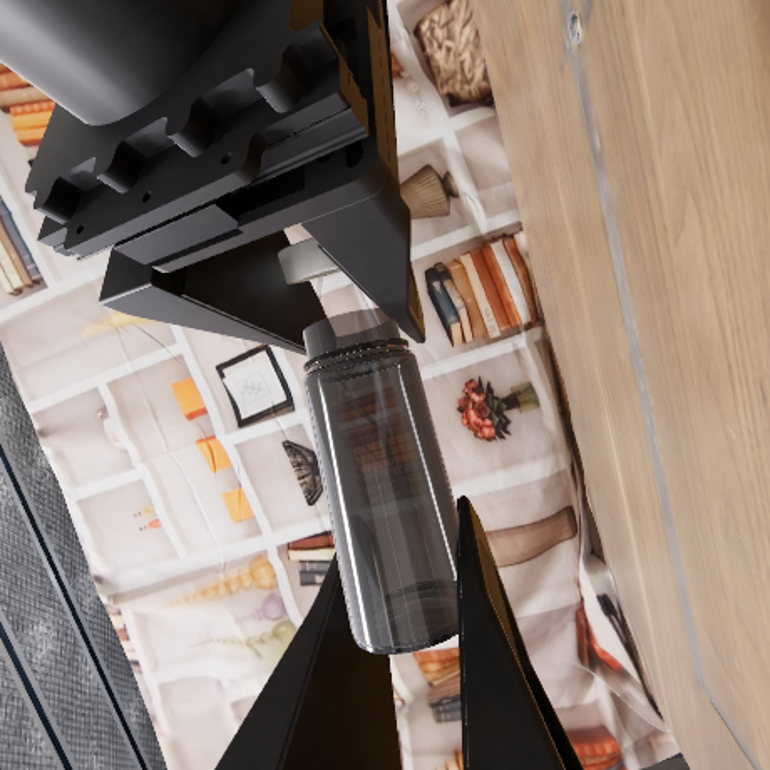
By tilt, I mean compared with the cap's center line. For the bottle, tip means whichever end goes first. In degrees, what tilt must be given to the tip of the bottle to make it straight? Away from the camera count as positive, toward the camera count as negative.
-18°
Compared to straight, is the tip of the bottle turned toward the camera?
No
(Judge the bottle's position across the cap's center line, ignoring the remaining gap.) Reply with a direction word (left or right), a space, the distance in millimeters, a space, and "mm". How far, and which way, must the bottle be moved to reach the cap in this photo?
right 1 mm
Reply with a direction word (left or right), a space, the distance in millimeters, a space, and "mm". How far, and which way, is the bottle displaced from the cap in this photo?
left 1 mm
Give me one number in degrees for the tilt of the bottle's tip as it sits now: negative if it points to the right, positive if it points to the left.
-3°
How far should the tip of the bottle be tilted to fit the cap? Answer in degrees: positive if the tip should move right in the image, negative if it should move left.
-3°
